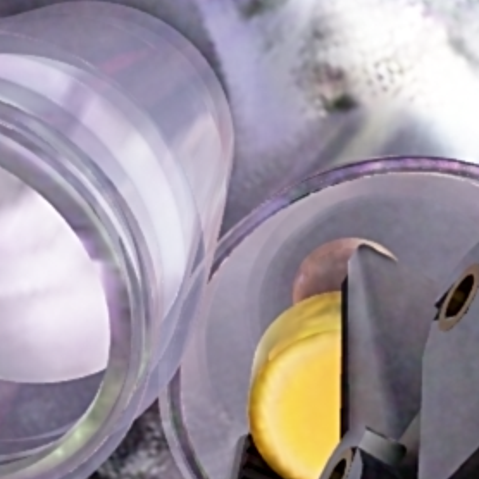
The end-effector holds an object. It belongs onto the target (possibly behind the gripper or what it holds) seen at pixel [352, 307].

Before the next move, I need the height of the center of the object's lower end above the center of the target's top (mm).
31.7

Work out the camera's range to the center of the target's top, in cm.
18.4 cm

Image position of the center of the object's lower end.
[342, 374]

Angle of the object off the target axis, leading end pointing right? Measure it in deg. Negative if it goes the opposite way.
-1

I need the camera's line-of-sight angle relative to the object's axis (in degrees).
29

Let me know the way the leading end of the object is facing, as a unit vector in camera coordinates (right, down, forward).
[-0.08, -0.44, 0.90]

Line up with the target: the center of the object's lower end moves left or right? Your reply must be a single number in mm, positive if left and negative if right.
-2.9

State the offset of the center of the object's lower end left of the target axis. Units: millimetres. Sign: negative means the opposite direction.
2.9

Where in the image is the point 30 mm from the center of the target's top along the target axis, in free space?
[358, 368]

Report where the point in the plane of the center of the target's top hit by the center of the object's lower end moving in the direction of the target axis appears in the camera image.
[338, 308]
